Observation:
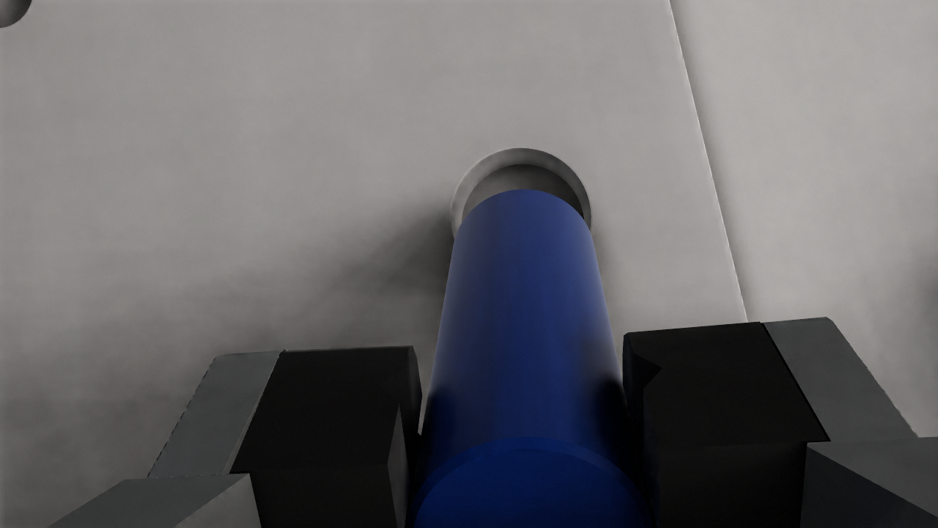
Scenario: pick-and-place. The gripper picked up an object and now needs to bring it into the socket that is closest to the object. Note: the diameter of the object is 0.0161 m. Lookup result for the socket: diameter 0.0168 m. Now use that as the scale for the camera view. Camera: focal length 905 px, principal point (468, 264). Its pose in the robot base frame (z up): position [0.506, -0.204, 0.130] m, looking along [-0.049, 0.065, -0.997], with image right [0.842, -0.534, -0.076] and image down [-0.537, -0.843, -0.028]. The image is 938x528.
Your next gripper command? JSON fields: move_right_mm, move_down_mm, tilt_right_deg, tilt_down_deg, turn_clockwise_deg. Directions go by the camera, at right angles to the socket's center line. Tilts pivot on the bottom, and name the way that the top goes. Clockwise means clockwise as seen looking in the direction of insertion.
{"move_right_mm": -0.4, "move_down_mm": -4.8, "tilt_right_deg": -1, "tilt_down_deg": -25, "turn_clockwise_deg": 0}
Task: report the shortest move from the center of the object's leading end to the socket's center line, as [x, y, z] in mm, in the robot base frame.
[2.2, 4.3, 0.0]
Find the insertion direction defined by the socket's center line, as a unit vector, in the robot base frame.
[0.00, 0.00, -1.00]
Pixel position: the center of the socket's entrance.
(520, 217)
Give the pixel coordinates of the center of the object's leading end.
(523, 254)
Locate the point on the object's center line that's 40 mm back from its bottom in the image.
(527, 463)
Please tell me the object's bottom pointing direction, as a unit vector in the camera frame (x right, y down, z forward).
[0.05, -0.39, 0.92]
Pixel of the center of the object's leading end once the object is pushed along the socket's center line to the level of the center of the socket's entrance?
(524, 256)
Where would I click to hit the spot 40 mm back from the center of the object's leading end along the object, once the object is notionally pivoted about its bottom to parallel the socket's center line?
(513, 233)
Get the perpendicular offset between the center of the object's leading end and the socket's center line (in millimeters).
4.8 mm
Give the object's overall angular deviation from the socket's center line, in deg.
25°
